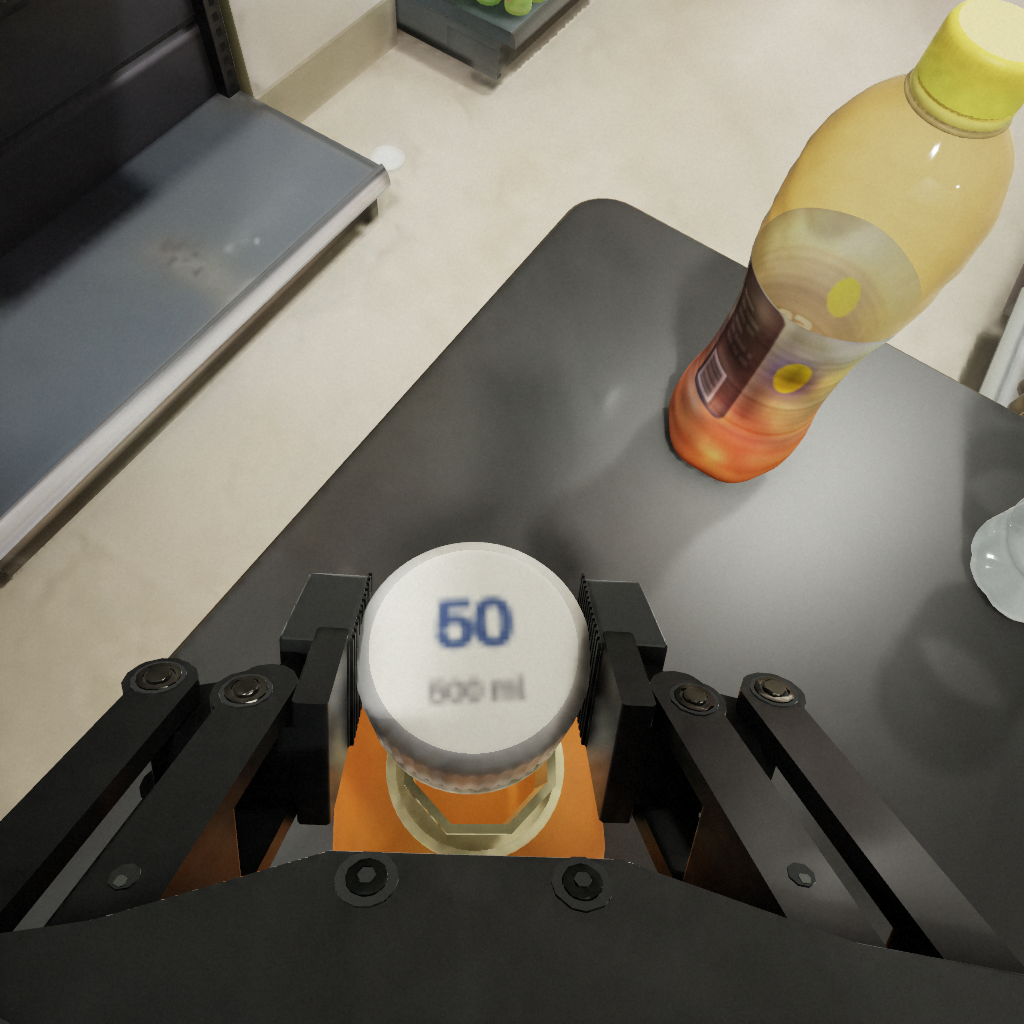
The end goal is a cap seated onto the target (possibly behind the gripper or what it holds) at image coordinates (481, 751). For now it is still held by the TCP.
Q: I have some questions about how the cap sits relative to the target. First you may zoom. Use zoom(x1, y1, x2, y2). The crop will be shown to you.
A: zoom(260, 540, 730, 1010)
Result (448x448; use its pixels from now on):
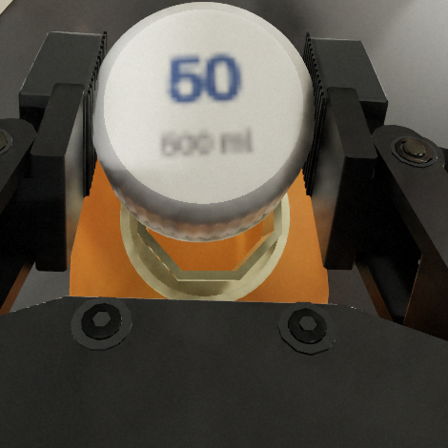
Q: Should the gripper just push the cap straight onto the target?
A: Not yet. Swing the cap's upper end 3 deg down in the image, pivoting on its bottom. Move the cap 0.23 cm right and 0.89 cm down in the image. Then guide it straight on.
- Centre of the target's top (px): (211, 201)
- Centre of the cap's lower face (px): (201, 138)
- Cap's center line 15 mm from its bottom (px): (203, 111)
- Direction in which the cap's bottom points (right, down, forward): [-0.07, 0.46, 0.88]
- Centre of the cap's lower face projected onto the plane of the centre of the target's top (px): (199, 149)
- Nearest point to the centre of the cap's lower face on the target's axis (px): (214, 194)
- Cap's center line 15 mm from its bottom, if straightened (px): (205, 117)
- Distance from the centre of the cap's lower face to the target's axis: 0.91 cm
